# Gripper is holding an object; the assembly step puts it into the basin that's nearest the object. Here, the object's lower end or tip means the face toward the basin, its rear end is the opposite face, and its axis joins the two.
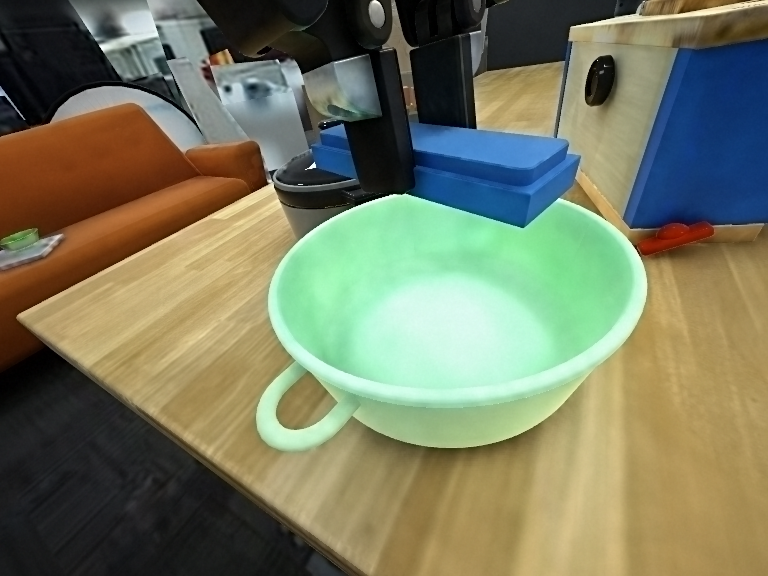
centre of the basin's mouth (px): [435, 249]
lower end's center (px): [422, 175]
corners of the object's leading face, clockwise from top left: [315, 168], [368, 147], [573, 186], [523, 229]
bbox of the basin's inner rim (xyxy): [276, 188, 632, 388]
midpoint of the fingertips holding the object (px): [421, 172]
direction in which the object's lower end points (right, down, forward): [0.11, 0.76, 0.64]
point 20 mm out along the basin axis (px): [432, 208]
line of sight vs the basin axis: 59°
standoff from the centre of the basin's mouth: 36 mm
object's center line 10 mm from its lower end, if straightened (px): [419, 147]
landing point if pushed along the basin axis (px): [428, 256]
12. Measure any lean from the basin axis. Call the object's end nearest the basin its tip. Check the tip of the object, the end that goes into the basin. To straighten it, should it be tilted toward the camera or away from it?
Toward the camera
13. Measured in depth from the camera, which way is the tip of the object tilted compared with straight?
Away from the camera
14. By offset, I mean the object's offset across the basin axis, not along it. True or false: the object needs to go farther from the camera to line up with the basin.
True
